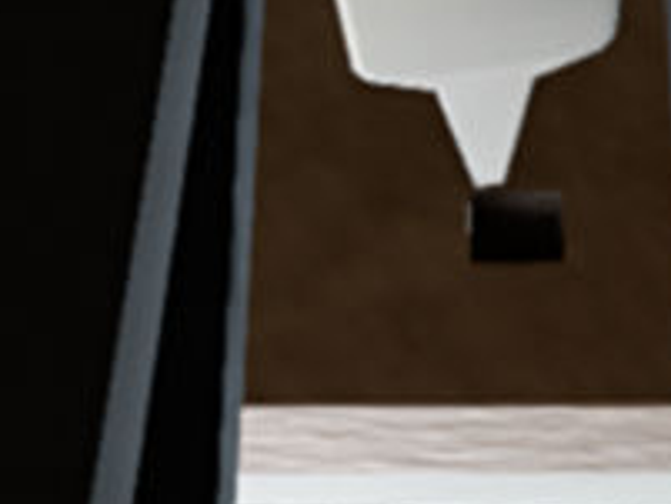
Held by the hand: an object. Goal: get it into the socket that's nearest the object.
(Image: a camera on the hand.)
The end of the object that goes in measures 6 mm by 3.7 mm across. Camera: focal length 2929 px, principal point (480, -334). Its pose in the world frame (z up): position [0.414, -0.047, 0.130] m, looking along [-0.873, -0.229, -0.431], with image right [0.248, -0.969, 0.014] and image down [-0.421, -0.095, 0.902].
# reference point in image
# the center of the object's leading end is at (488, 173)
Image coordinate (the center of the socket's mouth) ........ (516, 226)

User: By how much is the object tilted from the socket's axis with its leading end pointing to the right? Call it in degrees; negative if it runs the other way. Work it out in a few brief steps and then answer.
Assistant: Leading end at (488, 173)
50 mm back along its center line: (480, 57)
If it were straight, that would be at (489, 4)
The difference has a component of 9.1 px to the left
At about 12.34 px/mm, that's 9.1 / 12.34 = 0.7 mm
Its rear end leans asin(0.7 / 50) = 1° that way, so its leading end points to the right
Final answer: 1
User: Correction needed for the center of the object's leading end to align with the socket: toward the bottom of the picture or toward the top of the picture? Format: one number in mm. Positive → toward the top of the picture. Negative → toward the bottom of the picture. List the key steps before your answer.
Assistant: Leading end at (488, 173), socket at (516, 226)
Gap along the axis ≈ 38.0 mm
Pushed straight in, it lands at (487, 270)
Its miss has a component of 43.6 px toward the bottom of the picture
Scale that way ≈ 9.08 px/mm
Offset = 43.6 / 9.08 = 4.8 mm
Final answer: 4.8
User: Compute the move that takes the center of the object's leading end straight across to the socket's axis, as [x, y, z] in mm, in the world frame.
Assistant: [0.8, -3.2, -4.8]
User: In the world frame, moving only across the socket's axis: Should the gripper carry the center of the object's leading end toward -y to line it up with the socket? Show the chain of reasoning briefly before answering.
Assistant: Move to the right ≈ 3.3 mm, along [0.25, -0.97, 0.01]
Move toward the bottom of the picture ≈ -4.8 mm, along [0.00, 0.01, 1.00]
y: 3.3 × -0.97 + -4.8 × 0.01 = -3.2 mm
Final answer: yes
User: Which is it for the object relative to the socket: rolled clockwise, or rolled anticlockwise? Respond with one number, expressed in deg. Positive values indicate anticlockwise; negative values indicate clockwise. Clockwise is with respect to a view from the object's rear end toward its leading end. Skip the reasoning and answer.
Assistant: 7
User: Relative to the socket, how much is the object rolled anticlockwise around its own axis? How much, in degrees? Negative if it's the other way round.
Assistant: 7
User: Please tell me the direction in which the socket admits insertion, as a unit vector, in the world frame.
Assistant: [-0.97, -0.25, 0.00]
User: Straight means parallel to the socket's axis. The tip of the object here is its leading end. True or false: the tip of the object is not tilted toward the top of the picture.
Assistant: False
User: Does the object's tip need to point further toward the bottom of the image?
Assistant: Yes
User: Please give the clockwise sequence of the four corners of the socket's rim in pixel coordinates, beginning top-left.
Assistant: (470, 191), (563, 191), (564, 261), (470, 262)
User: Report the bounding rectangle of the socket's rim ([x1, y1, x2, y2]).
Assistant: [470, 191, 564, 262]
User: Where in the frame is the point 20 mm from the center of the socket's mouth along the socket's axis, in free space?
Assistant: (519, 176)
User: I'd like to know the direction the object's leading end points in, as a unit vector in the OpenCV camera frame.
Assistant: [0.01, 0.35, 0.94]
